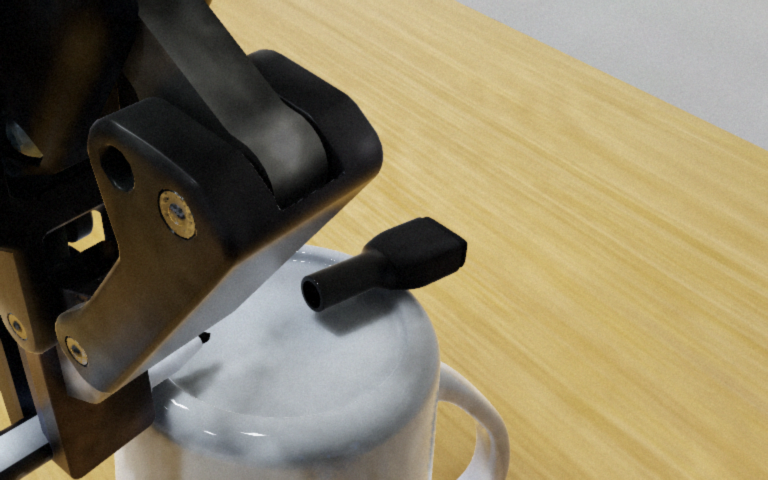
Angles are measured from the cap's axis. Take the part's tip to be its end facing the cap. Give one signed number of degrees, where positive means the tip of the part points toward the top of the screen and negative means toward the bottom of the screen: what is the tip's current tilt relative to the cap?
7

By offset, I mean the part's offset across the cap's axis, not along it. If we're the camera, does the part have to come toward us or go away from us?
toward us

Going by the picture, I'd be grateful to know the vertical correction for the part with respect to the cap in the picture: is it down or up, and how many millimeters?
Down, 0.9 mm

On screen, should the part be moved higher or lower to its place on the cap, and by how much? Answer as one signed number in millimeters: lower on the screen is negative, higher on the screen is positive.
-0.9 mm

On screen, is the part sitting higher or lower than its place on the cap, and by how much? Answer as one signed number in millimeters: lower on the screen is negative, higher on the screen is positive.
+0.9 mm

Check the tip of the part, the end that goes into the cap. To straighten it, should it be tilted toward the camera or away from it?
Toward the camera

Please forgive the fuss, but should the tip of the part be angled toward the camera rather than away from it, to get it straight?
Yes
